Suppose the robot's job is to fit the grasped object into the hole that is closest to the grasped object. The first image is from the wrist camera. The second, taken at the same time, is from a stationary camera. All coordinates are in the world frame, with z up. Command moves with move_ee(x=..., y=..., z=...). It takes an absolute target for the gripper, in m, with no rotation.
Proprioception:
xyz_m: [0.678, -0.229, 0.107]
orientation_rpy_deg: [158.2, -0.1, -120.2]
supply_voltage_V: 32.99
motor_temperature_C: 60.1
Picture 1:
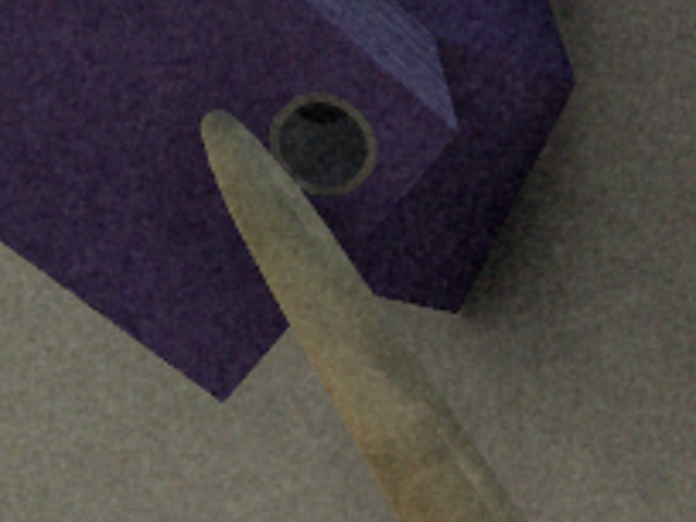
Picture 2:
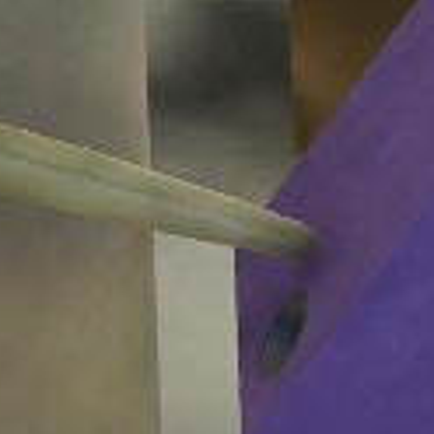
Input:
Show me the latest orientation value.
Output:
[158.2, -0.1, -120.2]
